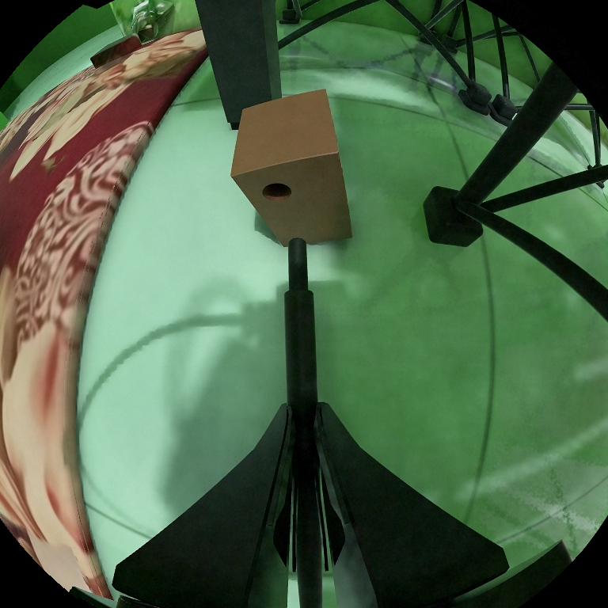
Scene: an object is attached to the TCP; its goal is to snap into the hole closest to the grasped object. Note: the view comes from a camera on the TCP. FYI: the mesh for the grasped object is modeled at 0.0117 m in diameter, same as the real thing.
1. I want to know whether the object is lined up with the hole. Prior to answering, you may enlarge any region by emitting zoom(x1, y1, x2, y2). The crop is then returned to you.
zoom(160, 150, 390, 380)
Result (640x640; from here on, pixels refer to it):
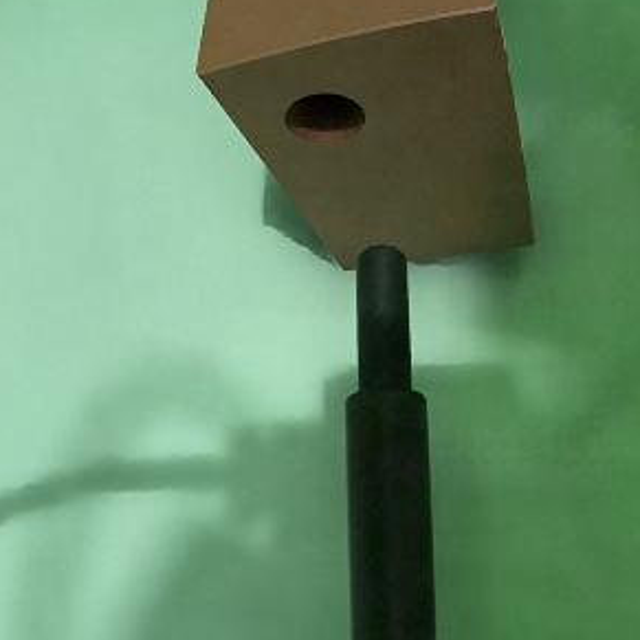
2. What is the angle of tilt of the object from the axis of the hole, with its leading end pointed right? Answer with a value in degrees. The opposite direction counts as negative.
0
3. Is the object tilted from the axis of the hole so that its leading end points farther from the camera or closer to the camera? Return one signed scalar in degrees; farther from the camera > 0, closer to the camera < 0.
-1
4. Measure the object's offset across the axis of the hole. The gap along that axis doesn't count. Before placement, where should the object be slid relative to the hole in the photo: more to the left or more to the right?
It should be slid more to the left.
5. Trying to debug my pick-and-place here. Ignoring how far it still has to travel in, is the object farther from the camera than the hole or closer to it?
Farther
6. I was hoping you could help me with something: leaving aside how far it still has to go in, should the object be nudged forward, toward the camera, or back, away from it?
forward
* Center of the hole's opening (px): [324, 119]
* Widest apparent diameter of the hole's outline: 81 px
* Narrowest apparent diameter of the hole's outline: 49 px
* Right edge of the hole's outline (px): [365, 118]
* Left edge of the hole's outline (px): [284, 120]
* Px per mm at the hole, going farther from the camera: 3.8
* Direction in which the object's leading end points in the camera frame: [-0.04, -0.97, 0.22]
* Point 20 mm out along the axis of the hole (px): [323, 225]
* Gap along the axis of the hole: 22.0 mm
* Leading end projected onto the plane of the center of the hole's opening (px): [377, 139]
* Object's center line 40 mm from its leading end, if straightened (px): [391, 520]
